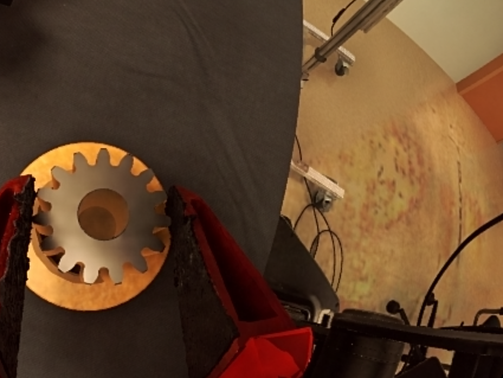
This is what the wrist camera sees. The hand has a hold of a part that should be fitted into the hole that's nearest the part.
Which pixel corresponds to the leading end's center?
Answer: (96, 226)
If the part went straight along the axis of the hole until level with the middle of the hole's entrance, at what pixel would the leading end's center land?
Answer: (94, 228)
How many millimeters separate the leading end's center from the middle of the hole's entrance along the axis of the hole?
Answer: Can't tell exactly when looking along the axis: about 2 to 16 mm. A look from the side would settle it.
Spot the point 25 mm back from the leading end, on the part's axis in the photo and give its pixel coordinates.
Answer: (103, 214)
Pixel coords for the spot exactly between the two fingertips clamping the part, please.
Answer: (102, 199)
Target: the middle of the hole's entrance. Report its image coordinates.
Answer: (87, 224)
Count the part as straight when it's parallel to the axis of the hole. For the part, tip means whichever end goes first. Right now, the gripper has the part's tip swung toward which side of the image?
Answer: Left
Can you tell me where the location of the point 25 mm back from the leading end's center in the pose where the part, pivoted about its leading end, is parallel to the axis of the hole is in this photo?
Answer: (98, 220)
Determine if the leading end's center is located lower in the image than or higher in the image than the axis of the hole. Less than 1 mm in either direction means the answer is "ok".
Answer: lower
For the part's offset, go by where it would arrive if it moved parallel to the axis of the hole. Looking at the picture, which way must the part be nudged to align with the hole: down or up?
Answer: Up
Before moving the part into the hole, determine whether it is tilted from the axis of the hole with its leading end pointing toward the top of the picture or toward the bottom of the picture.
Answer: down
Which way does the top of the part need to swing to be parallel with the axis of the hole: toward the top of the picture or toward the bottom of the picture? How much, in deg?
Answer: down, 4°
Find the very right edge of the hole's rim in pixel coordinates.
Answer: (139, 224)
